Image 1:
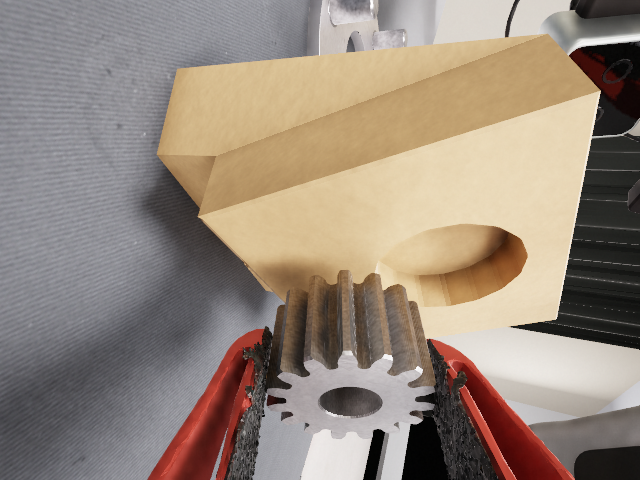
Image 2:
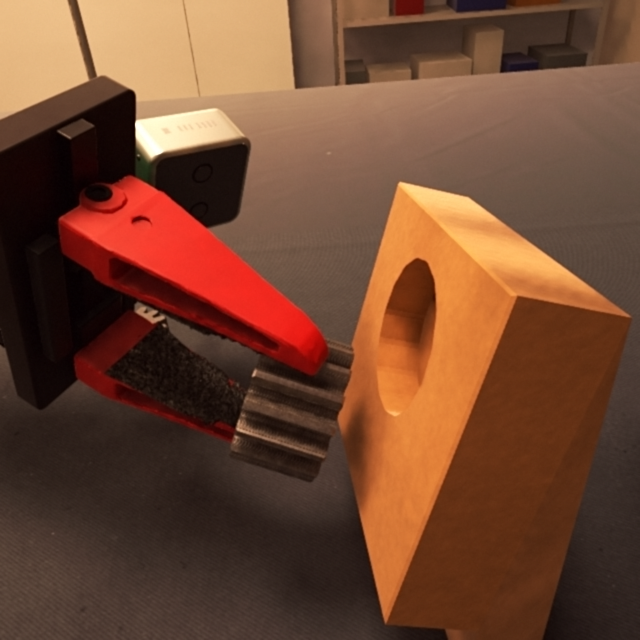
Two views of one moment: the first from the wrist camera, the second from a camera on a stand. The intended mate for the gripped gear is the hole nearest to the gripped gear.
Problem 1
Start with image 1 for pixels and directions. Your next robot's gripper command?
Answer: Tilt the gripped gear's rear end 12 deg further from the camera, pivoting on its leading end. Shift the gripped gear 31.1 mm to the right and 0.8 mm nearer to the camera. Then guide it straight in.
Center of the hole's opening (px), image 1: x=447, y=272
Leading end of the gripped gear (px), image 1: x=347, y=319
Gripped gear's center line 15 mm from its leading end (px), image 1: x=348, y=364
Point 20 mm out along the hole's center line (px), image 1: x=463, y=334
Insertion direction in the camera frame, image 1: [0.01, -0.78, 0.63]
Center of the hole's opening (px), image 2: x=403, y=336
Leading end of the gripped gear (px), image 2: x=332, y=413
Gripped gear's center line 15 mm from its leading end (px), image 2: x=285, y=398
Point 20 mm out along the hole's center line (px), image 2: x=333, y=324
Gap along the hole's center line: 12.0 mm
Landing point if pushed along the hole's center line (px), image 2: x=370, y=419
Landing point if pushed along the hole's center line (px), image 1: x=345, y=285
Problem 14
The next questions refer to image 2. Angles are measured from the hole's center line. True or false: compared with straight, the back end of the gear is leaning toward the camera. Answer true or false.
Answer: false
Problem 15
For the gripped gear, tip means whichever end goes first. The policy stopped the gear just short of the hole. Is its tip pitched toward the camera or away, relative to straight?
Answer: Its tip is pitched toward the camera.
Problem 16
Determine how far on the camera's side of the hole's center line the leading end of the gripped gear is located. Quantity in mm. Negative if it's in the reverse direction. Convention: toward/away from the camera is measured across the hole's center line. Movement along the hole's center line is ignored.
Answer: -18.4
